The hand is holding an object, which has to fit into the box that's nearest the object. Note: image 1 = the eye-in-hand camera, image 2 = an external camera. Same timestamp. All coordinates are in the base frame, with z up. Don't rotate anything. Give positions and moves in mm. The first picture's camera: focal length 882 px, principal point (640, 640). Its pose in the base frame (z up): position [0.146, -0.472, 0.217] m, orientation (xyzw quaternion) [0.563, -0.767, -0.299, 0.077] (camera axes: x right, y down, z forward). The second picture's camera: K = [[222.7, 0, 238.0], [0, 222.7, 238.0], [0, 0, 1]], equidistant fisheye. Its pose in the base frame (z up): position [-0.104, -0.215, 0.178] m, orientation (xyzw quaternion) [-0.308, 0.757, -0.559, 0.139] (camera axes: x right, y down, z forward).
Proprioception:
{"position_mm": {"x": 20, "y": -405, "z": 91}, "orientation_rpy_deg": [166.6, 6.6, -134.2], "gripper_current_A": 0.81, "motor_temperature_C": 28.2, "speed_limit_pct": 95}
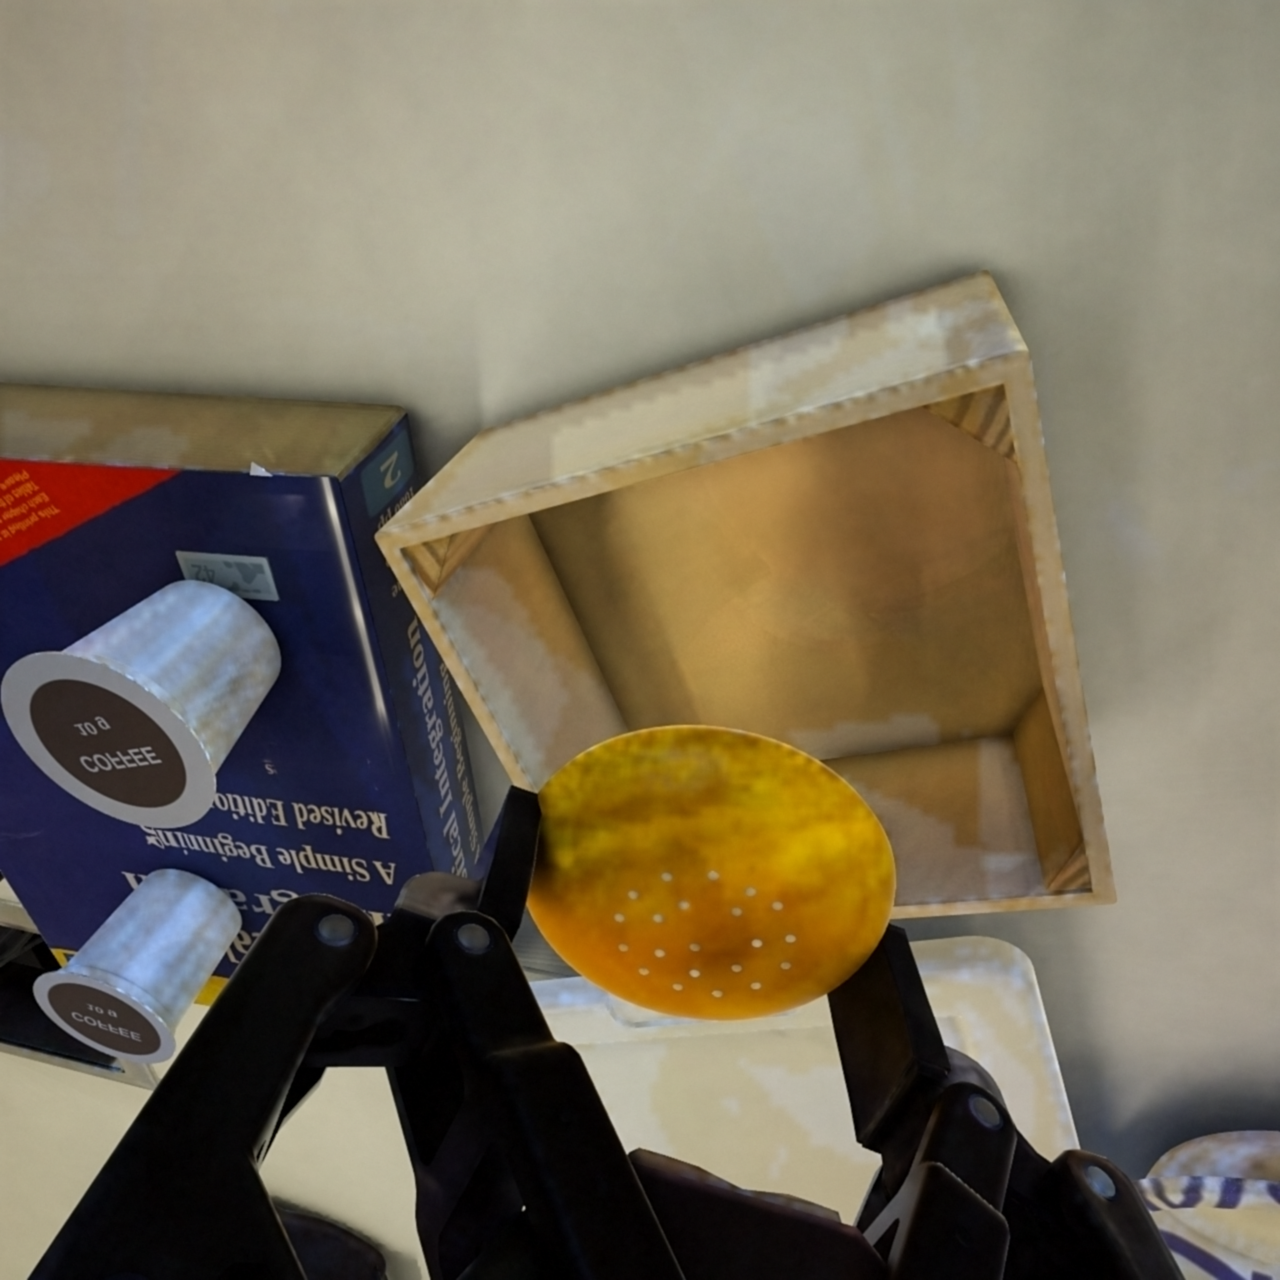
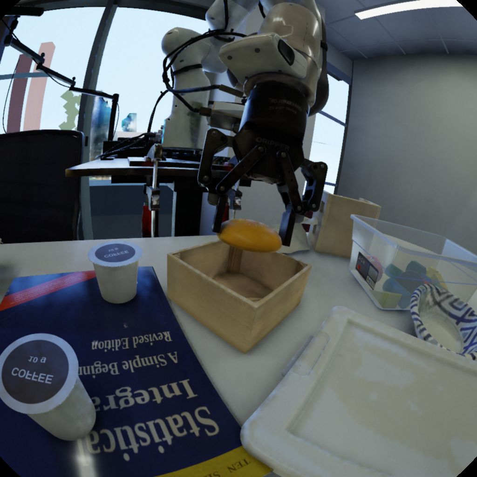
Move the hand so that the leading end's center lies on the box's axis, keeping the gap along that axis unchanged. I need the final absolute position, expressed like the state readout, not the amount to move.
{"x": 29, "y": -415, "z": 91}
